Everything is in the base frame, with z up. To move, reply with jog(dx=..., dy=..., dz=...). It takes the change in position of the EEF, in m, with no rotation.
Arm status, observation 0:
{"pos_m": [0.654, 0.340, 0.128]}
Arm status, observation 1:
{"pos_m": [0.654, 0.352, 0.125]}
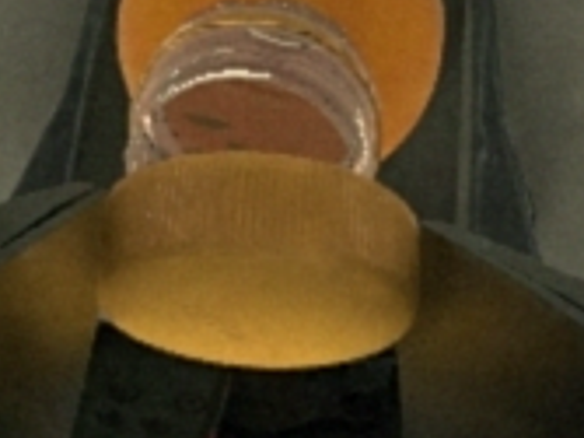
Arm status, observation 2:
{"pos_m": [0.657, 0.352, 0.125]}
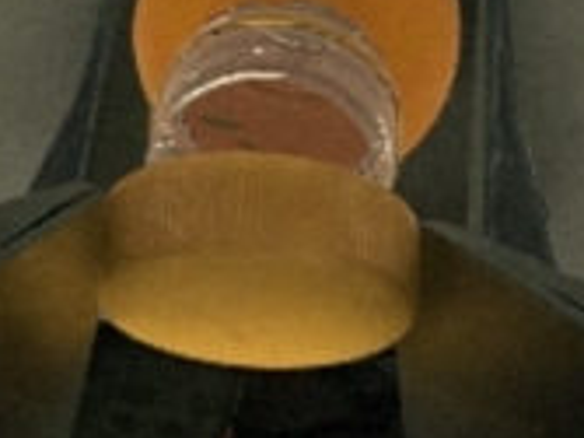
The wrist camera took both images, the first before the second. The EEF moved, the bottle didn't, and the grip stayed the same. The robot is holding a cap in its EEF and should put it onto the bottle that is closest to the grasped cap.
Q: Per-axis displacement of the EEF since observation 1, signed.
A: [0.003, 0.000, 0.000]

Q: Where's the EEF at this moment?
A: [0.657, 0.352, 0.125]
